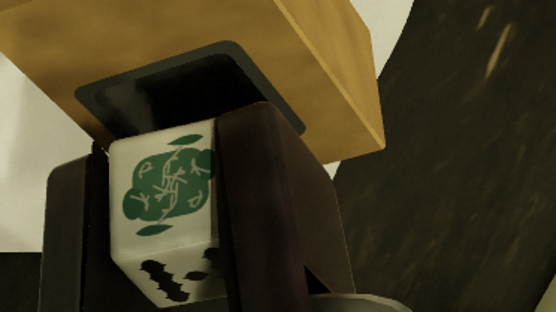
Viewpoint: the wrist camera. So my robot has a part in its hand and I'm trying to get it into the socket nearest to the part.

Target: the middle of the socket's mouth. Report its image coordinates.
[191, 112]
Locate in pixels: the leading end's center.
[188, 155]
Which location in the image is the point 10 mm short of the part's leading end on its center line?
[193, 228]
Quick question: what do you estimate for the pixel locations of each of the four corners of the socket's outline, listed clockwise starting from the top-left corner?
[88, 94], [226, 50], [291, 129], [161, 166]
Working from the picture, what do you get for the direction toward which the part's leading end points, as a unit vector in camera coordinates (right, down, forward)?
[-0.04, -0.79, 0.61]
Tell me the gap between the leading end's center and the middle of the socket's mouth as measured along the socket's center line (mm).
8.0
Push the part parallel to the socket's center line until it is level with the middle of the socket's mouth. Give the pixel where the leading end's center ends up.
[188, 102]
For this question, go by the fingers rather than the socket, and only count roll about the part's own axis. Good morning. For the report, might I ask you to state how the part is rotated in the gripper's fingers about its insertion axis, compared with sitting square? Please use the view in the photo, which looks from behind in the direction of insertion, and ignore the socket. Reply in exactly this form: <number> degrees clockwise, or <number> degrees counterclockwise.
9 degrees clockwise
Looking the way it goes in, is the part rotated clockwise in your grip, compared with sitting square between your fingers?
Yes
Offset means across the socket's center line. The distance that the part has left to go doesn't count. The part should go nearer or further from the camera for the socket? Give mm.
Further, 2.1 mm.
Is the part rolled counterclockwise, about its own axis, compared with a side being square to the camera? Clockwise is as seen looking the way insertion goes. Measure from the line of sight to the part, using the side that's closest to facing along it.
Yes
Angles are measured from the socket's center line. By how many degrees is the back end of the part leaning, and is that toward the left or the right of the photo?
3°, toward the right.
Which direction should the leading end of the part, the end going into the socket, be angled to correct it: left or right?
right
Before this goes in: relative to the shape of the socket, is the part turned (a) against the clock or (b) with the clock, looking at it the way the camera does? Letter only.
b
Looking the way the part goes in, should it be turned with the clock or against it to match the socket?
Against it
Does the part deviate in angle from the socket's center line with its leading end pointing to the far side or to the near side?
Near side
